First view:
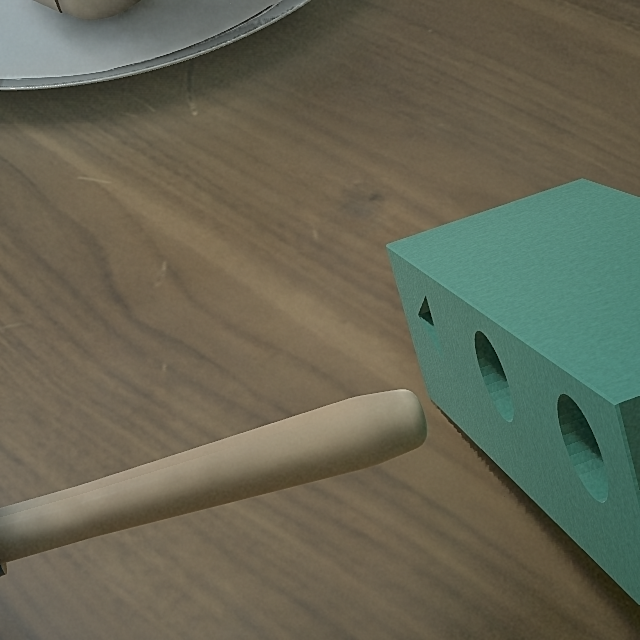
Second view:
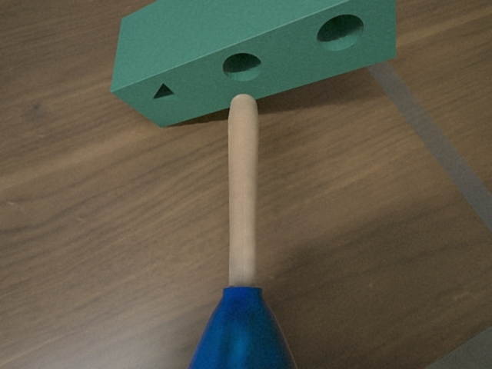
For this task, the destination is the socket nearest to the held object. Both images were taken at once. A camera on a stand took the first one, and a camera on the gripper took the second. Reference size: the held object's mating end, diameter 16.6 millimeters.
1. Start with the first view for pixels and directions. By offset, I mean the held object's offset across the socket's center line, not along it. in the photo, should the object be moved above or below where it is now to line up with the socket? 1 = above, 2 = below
1

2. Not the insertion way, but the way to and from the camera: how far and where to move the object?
2.6 mm closer to the camera

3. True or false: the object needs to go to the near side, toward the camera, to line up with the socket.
True

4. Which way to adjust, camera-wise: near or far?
Near.

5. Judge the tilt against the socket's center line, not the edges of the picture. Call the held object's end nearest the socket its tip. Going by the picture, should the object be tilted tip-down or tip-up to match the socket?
tip-up
